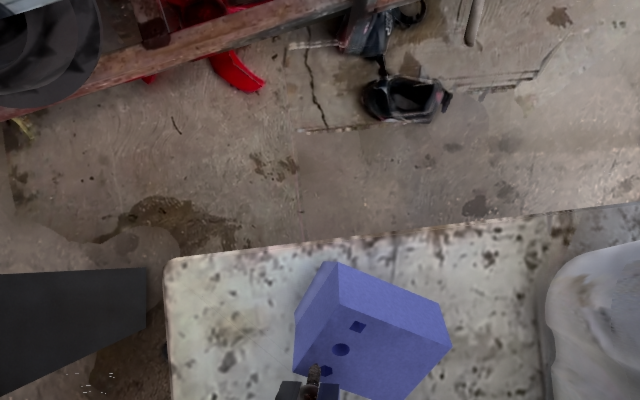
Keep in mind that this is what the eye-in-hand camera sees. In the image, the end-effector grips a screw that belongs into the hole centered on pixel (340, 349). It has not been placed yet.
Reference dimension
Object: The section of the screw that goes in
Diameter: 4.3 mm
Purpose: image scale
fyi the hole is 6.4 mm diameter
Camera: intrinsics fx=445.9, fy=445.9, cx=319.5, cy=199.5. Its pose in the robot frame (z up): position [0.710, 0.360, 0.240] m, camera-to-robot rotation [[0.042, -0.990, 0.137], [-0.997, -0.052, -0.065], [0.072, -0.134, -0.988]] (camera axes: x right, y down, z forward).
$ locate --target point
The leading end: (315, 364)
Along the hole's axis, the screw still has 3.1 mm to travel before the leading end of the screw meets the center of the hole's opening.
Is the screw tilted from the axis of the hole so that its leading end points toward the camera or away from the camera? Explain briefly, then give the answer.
If it were straight, the screw would be seen about 49° from end-on
It's seen about 43° from end-on
Its back end leans 49 - 43 = 6° toward the camera, so its leading end points away from the camera
Answer: away
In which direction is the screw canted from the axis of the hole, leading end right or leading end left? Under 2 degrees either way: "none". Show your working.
Leading end at (315, 364)
10 mm back along its center line: (312, 385)
If it were straight, that would be at (315, 388)
The difference has a component of 3.2 px left
At about 2.98 px/mm, that's 3.2 / 2.98 = 1.1 mm
Its back end leans asin(1.1 / 10) = 6° that way, so its leading end points right
Answer: right
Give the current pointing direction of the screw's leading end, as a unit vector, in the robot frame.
[0.50, -0.16, -0.85]
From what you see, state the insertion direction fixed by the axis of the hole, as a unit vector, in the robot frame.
[0.60, -0.04, -0.80]
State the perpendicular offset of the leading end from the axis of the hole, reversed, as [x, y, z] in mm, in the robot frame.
[3.4, -8.5, 3.0]
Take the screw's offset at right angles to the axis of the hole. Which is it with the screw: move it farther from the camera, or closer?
Move it closer to the camera, 3.7 mm.
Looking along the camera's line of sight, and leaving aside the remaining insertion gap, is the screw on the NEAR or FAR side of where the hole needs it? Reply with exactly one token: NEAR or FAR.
FAR
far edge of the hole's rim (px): (340, 356)
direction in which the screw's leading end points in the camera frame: [0.12, -0.38, 0.92]
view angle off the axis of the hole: 48 degrees
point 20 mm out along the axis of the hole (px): (342, 398)
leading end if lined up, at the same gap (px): (341, 356)
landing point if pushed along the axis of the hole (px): (316, 357)
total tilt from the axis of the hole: 9 degrees
